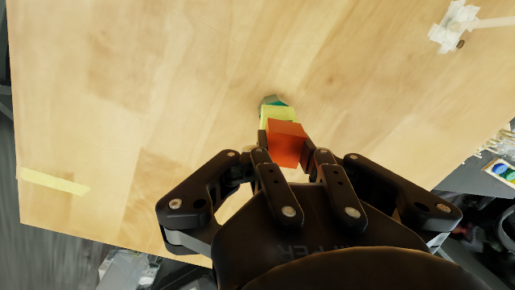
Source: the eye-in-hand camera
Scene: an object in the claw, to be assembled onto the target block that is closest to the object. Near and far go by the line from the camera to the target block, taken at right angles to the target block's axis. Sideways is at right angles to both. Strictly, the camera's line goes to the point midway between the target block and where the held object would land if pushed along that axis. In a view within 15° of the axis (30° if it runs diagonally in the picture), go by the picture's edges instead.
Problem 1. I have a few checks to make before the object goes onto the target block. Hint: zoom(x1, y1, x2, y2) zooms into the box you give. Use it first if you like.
zoom(230, 90, 330, 190)
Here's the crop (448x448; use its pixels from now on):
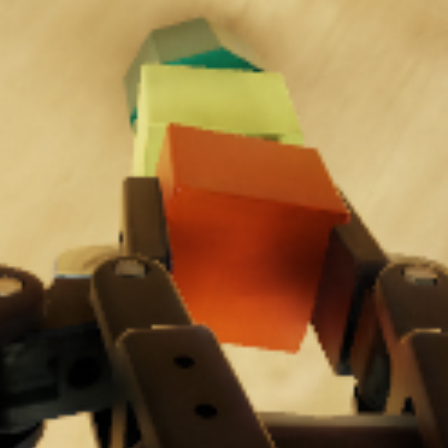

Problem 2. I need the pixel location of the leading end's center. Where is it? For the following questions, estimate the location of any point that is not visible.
[224, 201]

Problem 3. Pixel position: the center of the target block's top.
[218, 190]

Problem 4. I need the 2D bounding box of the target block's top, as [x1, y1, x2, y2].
[134, 123, 307, 251]

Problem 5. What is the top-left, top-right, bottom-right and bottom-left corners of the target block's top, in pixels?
[147, 123], [307, 134], [284, 251], [134, 243]

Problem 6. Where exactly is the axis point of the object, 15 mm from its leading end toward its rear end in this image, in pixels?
[234, 238]

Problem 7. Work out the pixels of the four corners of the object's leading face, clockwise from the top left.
[167, 120], [321, 147], [275, 273], [133, 251]

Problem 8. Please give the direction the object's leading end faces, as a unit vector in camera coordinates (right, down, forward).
[-0.03, -0.54, 0.84]

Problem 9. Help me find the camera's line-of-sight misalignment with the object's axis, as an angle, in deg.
31°

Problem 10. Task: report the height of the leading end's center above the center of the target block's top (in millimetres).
6.1 mm

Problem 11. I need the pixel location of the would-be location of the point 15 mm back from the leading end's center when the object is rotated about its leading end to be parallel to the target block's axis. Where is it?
[236, 232]

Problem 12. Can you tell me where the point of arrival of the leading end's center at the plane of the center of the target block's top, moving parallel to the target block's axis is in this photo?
[220, 190]

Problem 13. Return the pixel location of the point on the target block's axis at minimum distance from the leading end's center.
[222, 201]

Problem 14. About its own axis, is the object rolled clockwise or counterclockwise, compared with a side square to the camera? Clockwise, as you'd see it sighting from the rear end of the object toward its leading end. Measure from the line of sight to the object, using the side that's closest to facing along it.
Clockwise

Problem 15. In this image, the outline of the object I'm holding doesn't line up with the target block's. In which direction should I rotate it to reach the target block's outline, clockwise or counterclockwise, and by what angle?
Counterclockwise, 7°.

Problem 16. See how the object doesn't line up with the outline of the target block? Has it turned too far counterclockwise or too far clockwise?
clockwise

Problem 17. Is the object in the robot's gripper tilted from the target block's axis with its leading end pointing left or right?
Right

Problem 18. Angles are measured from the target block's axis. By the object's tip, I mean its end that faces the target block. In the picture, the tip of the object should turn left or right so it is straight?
left

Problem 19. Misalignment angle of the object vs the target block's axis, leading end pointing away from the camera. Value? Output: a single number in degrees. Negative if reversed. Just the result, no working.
-5

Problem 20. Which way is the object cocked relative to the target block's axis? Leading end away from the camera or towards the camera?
Towards

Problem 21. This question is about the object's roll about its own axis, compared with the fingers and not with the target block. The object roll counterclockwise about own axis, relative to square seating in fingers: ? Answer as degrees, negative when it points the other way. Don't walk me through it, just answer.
-9

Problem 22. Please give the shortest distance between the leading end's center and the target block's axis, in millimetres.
0.4 mm
